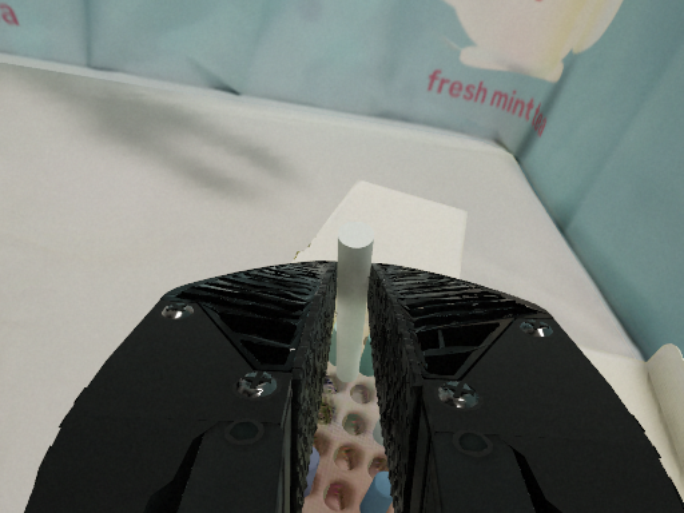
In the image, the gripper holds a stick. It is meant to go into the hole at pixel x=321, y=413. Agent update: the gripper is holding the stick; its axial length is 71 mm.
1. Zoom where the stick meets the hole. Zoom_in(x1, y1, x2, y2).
zoom_in(250, 280, 430, 460)
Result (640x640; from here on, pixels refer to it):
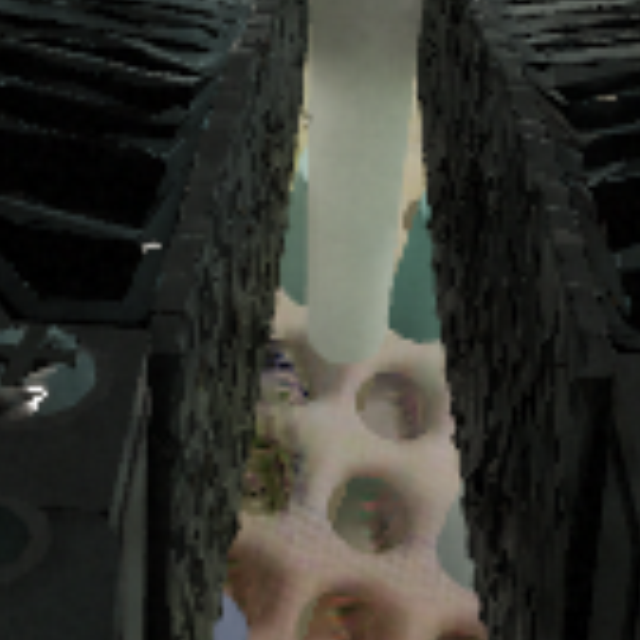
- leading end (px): (345, 329)
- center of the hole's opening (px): (254, 476)
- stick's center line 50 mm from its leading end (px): (365, 22)
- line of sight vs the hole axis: 33°
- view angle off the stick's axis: 27°
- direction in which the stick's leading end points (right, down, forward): [-0.02, 0.65, 0.76]
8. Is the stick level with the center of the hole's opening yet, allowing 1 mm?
no
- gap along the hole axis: 22.0 mm
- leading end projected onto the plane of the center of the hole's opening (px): (305, 454)
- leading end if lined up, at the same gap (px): (291, 350)
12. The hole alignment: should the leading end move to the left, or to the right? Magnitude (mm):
left, 4.4 mm
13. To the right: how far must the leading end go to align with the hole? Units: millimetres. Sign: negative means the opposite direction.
-4.4
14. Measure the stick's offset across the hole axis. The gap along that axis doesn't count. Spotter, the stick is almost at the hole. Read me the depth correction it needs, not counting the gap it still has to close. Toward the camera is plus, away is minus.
+4.4 mm
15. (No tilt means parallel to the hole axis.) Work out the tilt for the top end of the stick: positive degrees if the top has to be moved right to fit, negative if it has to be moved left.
+7°
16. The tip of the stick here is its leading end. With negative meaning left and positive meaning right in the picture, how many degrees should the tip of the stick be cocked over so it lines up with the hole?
-7°
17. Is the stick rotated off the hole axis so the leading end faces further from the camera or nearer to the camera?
further
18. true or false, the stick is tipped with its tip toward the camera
false
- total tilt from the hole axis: 14°
